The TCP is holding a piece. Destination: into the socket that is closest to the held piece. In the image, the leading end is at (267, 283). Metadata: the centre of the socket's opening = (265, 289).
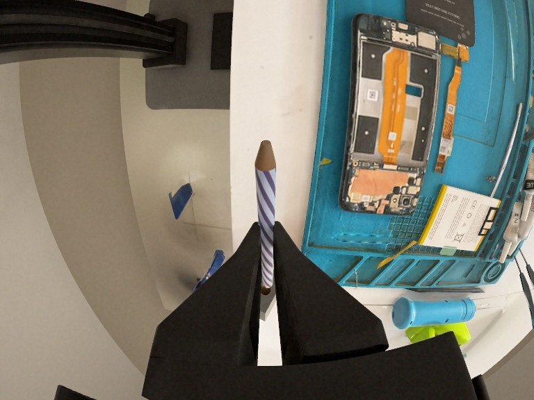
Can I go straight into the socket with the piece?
Not yet. Shift the piece 0.0018 m to the left and 0.0037 m further from the camera. Then push it straight in.
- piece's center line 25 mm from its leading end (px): (267, 271)
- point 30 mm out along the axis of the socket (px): (265, 279)
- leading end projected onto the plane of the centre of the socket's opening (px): (267, 293)
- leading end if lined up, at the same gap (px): (265, 279)
